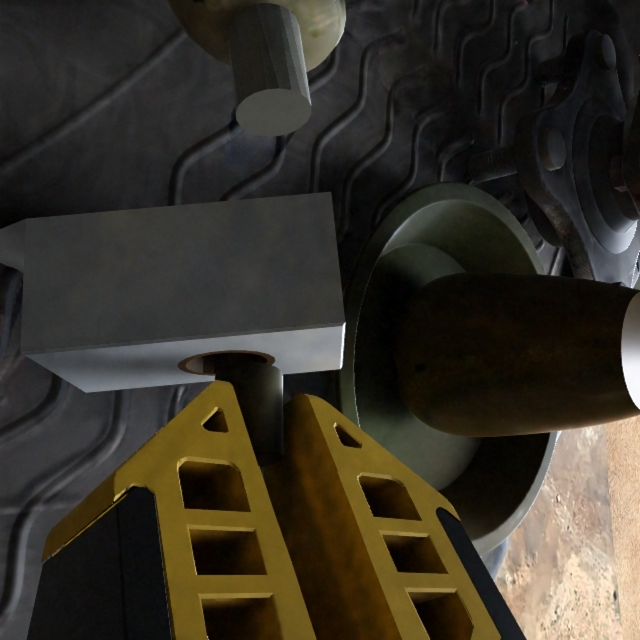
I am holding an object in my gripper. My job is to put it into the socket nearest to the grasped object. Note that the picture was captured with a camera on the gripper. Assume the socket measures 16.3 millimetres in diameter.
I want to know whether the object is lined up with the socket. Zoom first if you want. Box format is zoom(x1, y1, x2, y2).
zoom(90, 300, 320, 530)
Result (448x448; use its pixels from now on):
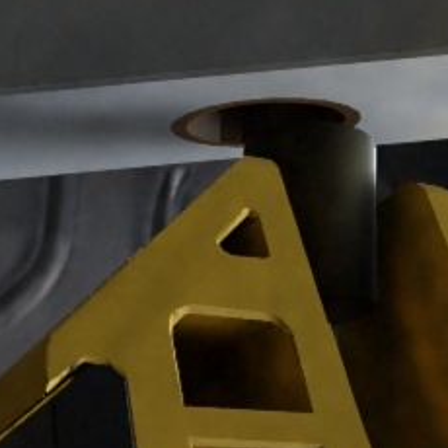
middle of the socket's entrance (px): [266, 124]
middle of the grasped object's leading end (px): [309, 145]
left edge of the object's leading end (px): [242, 147]
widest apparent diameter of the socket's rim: 160 px
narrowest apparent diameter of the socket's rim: 40 px
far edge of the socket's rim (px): [269, 143]
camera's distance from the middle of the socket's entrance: 14.0 cm
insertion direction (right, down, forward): [-0.09, -0.95, 0.31]
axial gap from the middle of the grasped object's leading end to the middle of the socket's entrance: 1.8 mm

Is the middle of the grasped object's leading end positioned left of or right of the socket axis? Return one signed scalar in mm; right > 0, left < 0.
4.3

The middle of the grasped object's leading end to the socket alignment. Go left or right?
left

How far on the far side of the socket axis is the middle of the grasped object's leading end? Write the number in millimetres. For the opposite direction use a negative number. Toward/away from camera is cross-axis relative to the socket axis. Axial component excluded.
2.9

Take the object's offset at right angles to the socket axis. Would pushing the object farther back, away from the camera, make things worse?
Yes

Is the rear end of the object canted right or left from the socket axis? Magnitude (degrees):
left, 2°

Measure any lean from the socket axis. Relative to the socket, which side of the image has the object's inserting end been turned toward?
Right

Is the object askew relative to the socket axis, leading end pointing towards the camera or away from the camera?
away
